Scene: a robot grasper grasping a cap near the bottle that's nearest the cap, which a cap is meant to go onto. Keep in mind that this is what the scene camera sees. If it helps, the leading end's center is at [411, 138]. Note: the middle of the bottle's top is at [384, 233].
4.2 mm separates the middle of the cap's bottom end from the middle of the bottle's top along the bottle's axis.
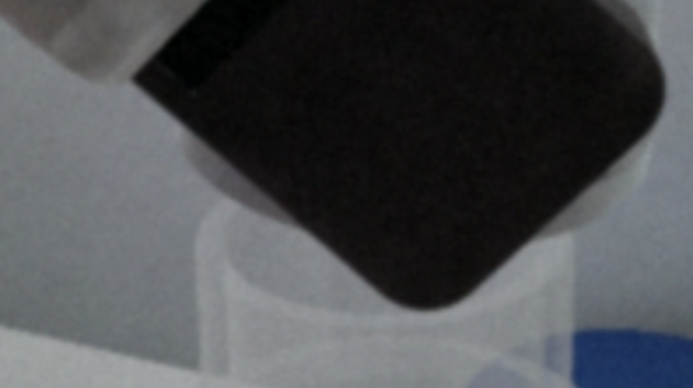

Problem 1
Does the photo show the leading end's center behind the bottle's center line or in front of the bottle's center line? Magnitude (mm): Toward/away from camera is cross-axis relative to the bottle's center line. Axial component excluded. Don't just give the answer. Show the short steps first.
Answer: Leading end at [411, 138], bottle at [384, 233]
Gap along the axis ≈ 4.2 mm
Pushed straight on, it lands at [412, 192]
Its miss has a component of 40.3 px away from the viewer
Scale that way ≈ 6.51 px/mm
Offset = 40.3 / 6.51 = 6.2 mm
Answer: 6.2 mm behind

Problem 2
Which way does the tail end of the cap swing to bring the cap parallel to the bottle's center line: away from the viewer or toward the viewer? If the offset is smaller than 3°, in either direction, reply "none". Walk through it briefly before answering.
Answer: Leading end at [411, 138]
10 mm back along its center line: [421, 4]
If it were straight, that would be at [409, 3]
The difference has a component of 0.9 px toward the viewer
At about 5.37 px/mm, that's 0.9 / 5.37 = 0.2 mm
Its tail end leans asin(0.2 / 10) = 1° that way, so its leading end points away from the viewer
Answer: none

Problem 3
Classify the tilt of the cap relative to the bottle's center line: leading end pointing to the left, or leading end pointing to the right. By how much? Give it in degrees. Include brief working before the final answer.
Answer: Leading end at [411, 138]
10 mm back along its center line: [421, 4]
If it were straight, that would be at [409, 3]
The difference has a component of 12.0 px to the right
At about 14.78 px/mm, that's 12.0 / 14.78 = 0.8 mm
Its tail end leans asin(0.8 / 10) = 5° that way, so its leading end points to the left
Answer: 5° left

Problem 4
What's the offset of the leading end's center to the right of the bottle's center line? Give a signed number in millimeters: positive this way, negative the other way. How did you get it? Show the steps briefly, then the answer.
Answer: Leading end at [411, 138], bottle at [384, 233]
Gap along the axis ≈ 4.2 mm
Pushed straight on, it lands at [412, 192]
Its miss has a component of 29.1 px to the right
Scale that way ≈ 14.6 px/mm
Offset = 29.1 / 14.6 = 2.0 mm
Answer: 2.0
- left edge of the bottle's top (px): [193, 235]
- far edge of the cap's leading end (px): [409, 45]
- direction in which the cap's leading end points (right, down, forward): [-0.06, 0.93, 0.35]
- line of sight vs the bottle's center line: 63°
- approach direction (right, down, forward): [0.03, 0.94, 0.33]
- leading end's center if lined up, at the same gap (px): [382, 177]
